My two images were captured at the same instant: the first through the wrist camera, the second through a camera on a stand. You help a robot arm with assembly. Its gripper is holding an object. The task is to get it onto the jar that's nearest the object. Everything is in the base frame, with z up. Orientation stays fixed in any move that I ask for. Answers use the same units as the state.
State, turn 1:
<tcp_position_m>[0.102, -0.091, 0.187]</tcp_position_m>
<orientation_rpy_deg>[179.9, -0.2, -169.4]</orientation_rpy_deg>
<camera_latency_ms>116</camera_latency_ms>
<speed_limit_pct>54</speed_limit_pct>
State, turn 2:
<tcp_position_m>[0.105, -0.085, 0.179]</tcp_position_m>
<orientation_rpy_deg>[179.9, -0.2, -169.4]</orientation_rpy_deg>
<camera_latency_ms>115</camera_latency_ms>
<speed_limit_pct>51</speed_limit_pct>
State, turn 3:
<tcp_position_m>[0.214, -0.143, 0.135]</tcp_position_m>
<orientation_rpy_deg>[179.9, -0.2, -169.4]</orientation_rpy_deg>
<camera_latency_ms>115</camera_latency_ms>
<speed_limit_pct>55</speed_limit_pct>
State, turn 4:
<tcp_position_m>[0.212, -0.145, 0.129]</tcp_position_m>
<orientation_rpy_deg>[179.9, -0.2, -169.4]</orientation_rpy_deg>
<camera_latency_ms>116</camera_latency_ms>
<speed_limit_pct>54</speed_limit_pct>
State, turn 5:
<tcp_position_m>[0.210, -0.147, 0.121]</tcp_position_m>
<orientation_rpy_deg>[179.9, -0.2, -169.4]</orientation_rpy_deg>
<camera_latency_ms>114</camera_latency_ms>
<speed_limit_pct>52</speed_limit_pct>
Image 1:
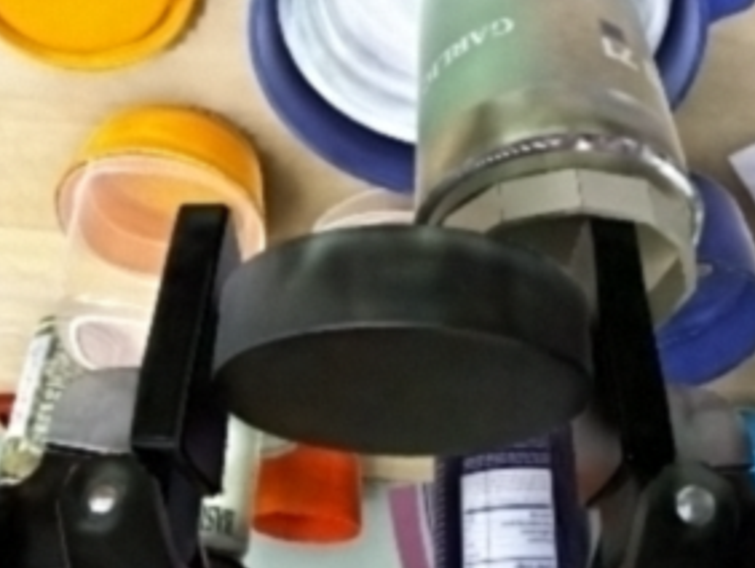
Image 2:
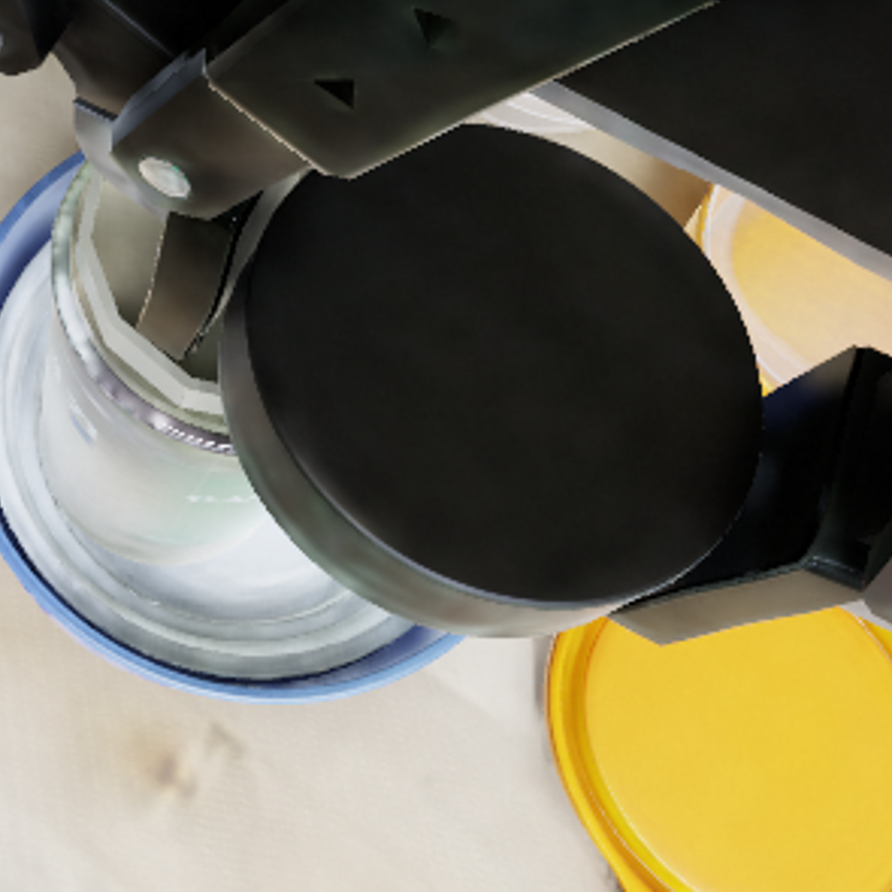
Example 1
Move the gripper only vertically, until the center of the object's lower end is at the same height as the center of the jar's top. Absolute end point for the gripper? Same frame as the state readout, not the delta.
[0.210, -0.147, 0.109]

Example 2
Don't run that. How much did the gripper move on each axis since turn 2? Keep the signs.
[0.105, -0.062, -0.058]

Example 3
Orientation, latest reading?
[179.9, -0.2, -169.4]
